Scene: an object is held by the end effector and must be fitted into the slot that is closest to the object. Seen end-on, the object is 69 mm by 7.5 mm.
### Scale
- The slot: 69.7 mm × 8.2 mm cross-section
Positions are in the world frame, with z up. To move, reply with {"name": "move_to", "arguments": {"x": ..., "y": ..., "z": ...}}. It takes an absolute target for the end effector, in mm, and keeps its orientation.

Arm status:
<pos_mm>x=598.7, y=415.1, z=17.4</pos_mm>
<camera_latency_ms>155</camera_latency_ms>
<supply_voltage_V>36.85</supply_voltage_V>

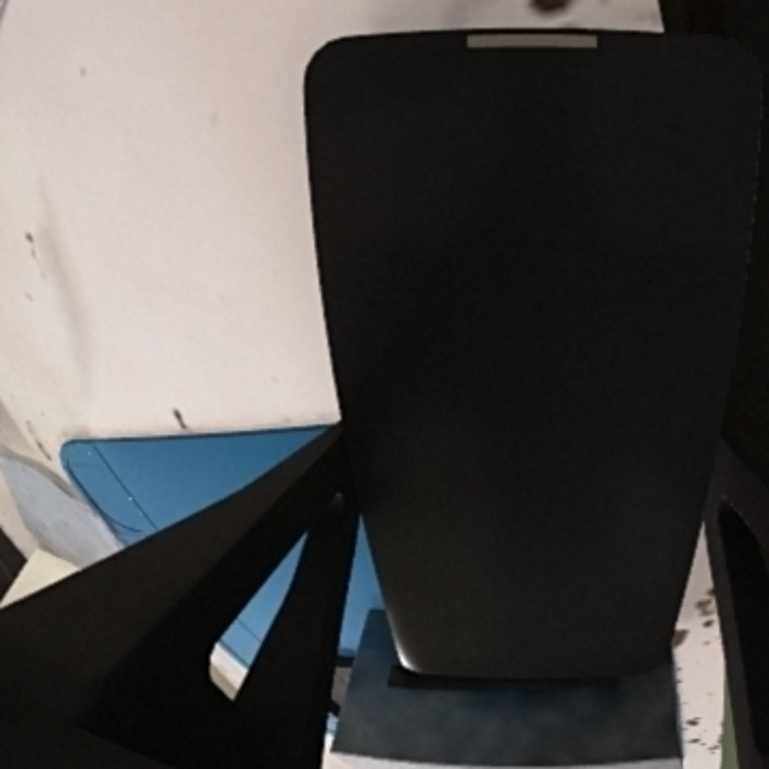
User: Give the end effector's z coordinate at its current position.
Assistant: 17.4
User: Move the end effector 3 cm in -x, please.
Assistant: {"name": "move_to", "arguments": {"x": 568.7, "y": 415.1, "z": 17.4}}
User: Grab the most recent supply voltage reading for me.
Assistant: 36.85 V
